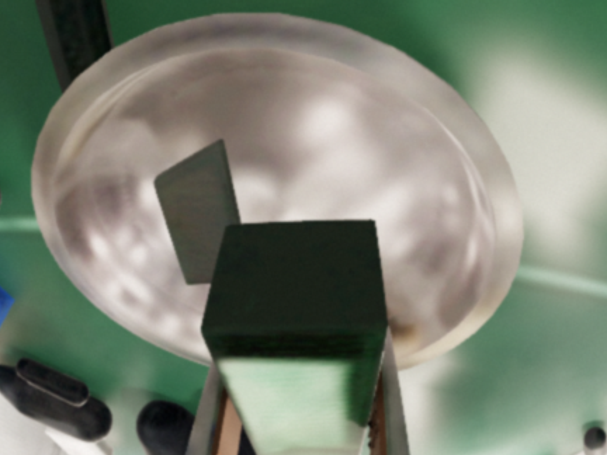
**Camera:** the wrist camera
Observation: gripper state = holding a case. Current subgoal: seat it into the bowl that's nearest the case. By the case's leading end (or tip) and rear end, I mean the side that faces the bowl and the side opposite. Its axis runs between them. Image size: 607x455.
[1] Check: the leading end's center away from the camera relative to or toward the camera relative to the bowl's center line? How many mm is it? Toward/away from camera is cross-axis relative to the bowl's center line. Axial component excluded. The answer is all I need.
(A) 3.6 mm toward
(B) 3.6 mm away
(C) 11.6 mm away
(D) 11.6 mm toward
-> C
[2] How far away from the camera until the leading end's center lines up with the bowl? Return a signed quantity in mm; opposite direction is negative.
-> -11.6
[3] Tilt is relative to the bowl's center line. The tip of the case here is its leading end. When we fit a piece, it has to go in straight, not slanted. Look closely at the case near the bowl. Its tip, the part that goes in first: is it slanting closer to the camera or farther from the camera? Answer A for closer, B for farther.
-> B
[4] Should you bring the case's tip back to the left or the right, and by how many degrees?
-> The right, 4°
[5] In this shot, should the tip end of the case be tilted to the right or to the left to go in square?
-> It should be tilted to the right.
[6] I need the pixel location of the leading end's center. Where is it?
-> (307, 322)
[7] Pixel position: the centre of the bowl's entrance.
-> (261, 273)
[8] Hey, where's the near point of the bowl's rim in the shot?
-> (286, 49)
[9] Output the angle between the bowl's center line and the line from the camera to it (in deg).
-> 51°
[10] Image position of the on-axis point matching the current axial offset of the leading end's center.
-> (256, 294)
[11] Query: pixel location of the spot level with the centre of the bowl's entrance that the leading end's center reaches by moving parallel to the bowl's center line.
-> (310, 300)
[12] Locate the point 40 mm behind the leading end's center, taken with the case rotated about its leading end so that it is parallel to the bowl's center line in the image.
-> (294, 418)
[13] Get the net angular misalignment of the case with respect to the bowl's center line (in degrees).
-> 6°
